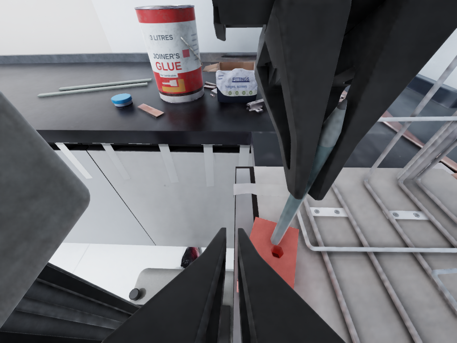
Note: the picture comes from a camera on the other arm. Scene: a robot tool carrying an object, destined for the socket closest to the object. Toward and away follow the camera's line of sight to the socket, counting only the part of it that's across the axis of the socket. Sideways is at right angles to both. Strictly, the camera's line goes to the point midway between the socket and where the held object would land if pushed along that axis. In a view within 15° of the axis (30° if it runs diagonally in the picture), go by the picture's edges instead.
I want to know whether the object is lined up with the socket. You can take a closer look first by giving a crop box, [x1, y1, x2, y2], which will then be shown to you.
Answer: [220, 190, 320, 290]
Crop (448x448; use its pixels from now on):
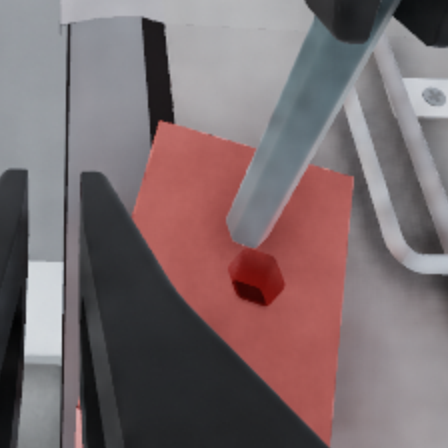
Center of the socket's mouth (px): (256, 276)
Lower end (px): (247, 227)
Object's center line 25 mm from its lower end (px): (272, 176)
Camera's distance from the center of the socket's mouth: 18.5 cm
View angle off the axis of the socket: 25 degrees
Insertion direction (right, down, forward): [0.02, 0.72, 0.70]
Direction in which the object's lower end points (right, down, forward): [0.01, 0.66, 0.75]
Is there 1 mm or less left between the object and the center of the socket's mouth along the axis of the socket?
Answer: No
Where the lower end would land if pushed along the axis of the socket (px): (240, 246)
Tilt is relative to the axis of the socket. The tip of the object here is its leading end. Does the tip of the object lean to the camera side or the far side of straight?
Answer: It leans to the far side, by 3°.
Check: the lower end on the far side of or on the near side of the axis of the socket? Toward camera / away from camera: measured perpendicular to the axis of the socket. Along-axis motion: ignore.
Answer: Far side
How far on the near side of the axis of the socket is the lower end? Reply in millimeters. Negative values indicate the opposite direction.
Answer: -4.2
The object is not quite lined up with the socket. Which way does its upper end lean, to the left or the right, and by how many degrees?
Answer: To the right, 3°
